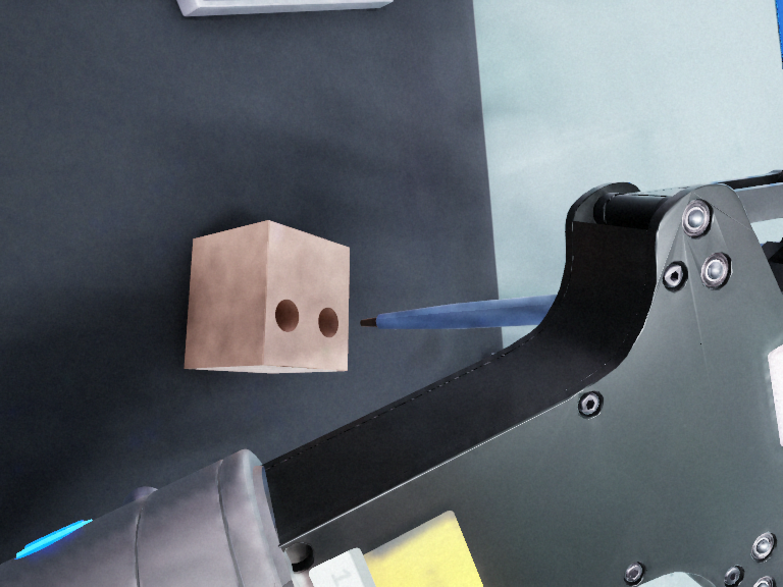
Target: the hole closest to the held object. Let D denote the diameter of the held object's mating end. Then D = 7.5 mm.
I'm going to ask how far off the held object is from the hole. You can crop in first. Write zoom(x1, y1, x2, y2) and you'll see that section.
zoom(260, 250, 420, 410)
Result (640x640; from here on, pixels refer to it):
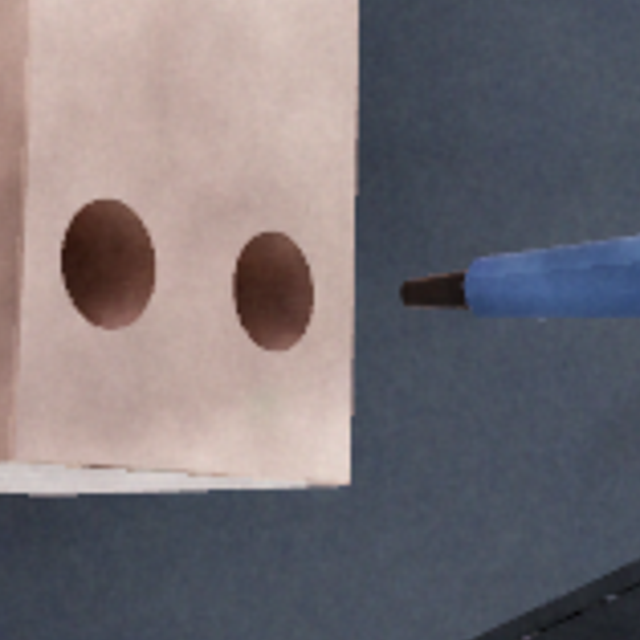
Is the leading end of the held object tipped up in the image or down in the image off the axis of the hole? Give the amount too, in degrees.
0.8° up
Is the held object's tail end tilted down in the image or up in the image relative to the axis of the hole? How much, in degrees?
0.8° down
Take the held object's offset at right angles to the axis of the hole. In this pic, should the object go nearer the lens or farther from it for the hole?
Farther
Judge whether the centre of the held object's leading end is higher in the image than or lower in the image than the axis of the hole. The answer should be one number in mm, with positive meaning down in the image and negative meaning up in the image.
1.5
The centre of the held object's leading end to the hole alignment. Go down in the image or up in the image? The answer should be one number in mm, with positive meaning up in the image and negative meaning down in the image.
1.5
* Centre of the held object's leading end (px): (409, 294)
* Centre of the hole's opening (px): (274, 291)
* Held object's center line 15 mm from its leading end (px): (537, 284)
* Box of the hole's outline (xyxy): [233, 231, 313, 351]
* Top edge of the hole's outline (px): (269, 230)
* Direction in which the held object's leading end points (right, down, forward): [-0.81, 0.09, 0.58]
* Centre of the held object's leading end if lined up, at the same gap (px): (423, 277)
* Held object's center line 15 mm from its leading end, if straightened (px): (538, 282)
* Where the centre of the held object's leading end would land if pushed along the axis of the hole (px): (259, 307)
